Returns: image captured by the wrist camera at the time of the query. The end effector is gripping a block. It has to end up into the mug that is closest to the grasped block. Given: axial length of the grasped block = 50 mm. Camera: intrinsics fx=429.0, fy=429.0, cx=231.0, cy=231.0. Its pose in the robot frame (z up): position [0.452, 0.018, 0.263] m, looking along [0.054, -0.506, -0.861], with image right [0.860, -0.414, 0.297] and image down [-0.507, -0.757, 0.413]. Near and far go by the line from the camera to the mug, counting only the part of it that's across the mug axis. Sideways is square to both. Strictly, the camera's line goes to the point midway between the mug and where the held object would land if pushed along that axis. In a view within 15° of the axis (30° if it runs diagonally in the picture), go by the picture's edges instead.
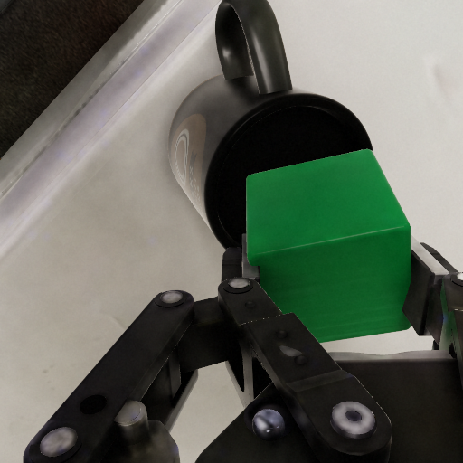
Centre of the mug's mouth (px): (296, 191)
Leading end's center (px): (315, 210)
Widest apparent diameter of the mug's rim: 169 px
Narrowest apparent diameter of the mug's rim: 140 px
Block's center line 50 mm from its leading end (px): (336, 297)
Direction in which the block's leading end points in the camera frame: [0.02, -0.62, 0.79]
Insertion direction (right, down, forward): [-0.30, -0.41, 0.86]
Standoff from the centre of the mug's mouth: 21.8 mm
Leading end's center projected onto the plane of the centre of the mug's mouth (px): (293, 193)
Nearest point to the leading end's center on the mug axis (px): (318, 208)

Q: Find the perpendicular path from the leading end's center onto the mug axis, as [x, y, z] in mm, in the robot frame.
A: [1.5, 0.2, 0.0]

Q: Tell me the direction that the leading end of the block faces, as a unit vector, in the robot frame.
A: [0.37, 0.06, -0.93]

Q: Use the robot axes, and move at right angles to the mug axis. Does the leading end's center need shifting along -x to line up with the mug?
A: No

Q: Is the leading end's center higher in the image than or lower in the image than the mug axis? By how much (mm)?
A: Lower, 1.4 mm

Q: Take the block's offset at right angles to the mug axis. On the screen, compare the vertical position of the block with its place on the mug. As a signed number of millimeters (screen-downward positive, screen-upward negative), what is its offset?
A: +1.4 mm

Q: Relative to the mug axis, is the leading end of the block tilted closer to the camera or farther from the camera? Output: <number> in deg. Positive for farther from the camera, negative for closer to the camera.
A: 6

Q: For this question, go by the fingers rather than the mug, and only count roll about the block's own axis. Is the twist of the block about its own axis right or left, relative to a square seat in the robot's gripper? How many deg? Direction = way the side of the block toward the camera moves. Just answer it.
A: Left, 12 degrees

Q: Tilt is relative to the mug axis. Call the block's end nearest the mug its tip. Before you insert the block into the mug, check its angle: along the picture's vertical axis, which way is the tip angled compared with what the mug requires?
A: Up

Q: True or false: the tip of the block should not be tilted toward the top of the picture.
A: True
